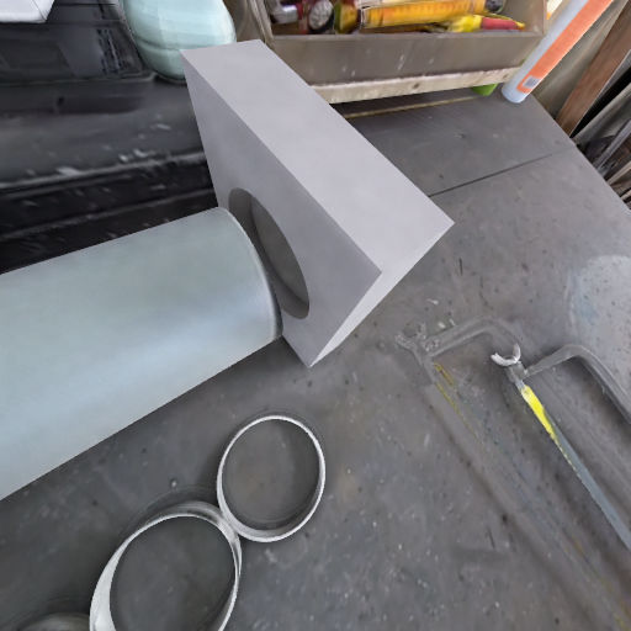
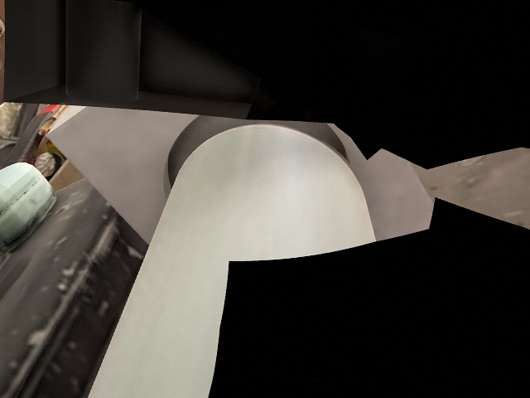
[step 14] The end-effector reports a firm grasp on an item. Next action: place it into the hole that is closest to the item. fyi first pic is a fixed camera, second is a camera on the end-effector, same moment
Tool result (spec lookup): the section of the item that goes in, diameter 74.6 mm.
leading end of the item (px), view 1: [248, 277]
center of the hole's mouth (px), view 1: [266, 261]
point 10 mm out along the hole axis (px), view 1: [251, 270]
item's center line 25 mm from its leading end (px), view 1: [204, 297]
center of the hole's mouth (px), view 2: [258, 189]
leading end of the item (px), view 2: [267, 214]
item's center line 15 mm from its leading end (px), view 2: [266, 236]
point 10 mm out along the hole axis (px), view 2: [259, 201]
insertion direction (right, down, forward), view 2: [-0.03, -0.49, 0.87]
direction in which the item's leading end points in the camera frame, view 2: [0.04, -0.48, 0.87]
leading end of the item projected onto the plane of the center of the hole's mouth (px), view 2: [266, 199]
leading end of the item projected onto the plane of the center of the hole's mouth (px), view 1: [267, 267]

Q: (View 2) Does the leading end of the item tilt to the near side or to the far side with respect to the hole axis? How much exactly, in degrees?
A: 1° to the far side

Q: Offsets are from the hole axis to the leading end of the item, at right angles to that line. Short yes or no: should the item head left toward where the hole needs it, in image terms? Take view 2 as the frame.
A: Yes

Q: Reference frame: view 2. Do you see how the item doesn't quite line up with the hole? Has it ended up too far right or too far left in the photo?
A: It's ended up too far right.

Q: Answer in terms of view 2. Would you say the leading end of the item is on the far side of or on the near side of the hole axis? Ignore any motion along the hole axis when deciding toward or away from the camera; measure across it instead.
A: far side

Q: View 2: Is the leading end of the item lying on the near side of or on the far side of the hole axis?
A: far side

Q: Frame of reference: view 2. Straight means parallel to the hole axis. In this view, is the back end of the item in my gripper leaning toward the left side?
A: Yes

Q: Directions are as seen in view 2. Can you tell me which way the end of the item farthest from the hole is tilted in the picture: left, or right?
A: Left

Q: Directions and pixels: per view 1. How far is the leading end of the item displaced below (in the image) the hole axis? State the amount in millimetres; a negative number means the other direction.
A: 3
